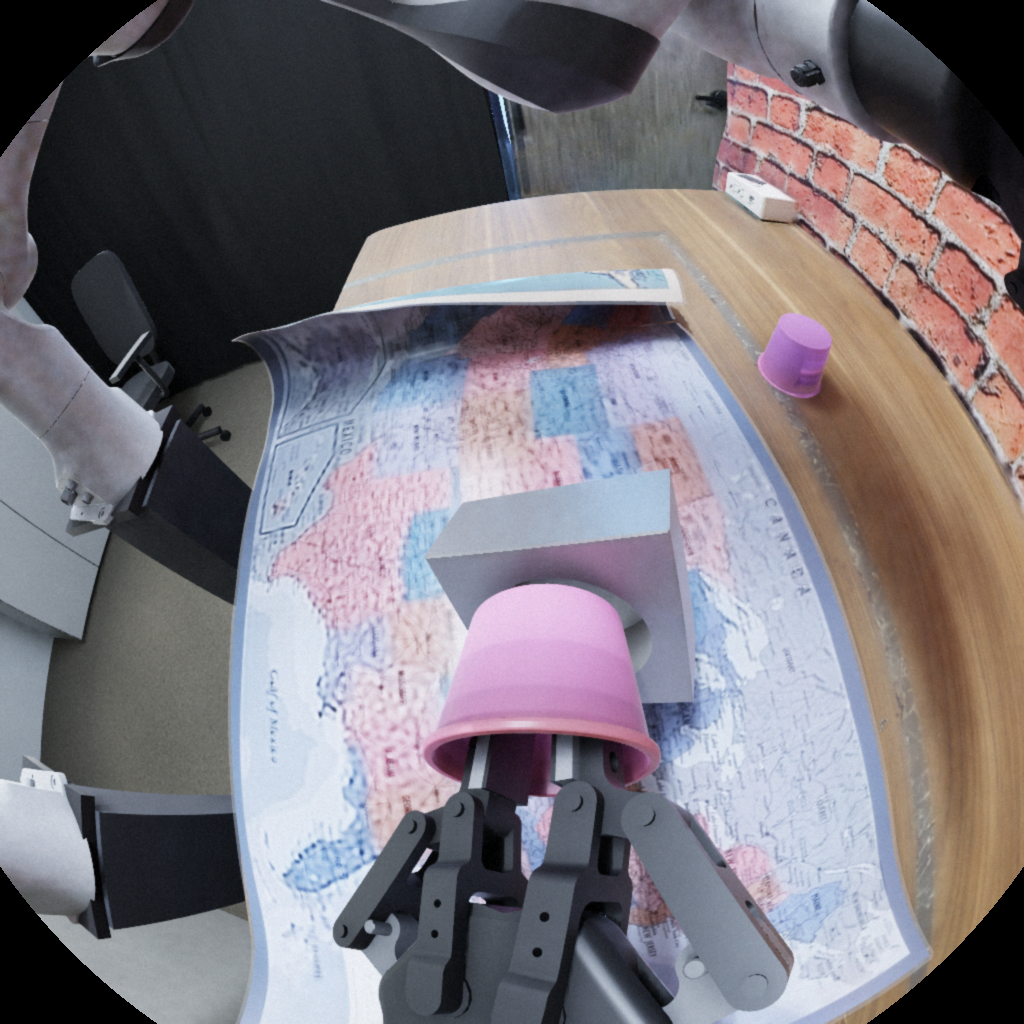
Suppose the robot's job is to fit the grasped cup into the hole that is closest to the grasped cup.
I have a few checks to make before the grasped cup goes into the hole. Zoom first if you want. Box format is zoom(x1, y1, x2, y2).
zoom(360, 440, 770, 850)
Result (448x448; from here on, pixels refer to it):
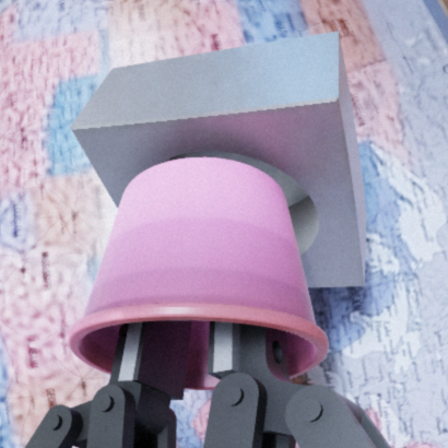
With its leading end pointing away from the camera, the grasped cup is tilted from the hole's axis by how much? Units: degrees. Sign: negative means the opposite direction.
-2
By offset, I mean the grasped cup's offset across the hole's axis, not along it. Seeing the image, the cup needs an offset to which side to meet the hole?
The right
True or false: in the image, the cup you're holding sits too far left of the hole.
True
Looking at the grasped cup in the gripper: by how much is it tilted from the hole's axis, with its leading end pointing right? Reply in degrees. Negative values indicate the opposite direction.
-13
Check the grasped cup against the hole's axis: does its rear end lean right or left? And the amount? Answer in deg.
13° right
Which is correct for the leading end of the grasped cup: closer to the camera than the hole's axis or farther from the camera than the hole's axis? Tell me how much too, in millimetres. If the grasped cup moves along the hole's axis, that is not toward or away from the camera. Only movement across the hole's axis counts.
9.5 mm closer
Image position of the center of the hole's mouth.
[227, 218]
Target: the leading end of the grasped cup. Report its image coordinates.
[203, 210]
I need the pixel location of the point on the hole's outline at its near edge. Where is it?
[248, 156]
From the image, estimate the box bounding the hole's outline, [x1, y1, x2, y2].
[141, 151, 318, 269]
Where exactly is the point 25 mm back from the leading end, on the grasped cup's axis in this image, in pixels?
[201, 275]
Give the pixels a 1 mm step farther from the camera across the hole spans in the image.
1.7
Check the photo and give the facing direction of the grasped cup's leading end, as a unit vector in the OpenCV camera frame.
[0.08, -0.63, 0.78]
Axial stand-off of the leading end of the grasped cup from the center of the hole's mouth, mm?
7.2 mm
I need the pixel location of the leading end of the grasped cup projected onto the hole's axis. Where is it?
[223, 233]
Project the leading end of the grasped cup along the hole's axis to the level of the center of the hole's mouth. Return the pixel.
[209, 195]
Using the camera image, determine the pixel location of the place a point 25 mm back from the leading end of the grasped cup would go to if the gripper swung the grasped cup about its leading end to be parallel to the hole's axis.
[183, 270]
